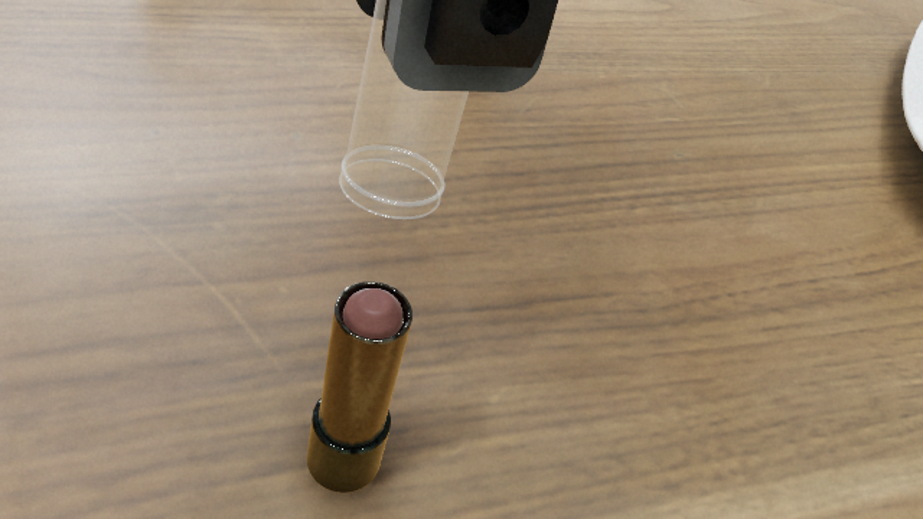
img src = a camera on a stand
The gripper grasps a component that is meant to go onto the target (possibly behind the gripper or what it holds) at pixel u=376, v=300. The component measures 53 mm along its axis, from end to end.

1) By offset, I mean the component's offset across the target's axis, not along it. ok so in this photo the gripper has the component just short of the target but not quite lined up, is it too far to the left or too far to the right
too far to the left

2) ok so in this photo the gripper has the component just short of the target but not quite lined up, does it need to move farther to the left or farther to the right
farther to the right

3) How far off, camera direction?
7.9 mm too far from the camera.

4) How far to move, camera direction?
7.9 mm toward the camera.

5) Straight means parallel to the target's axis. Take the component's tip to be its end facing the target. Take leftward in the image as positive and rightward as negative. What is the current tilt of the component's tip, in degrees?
2°

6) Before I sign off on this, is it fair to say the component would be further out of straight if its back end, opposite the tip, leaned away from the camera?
Yes

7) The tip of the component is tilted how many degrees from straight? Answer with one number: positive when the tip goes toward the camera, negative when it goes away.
+9°
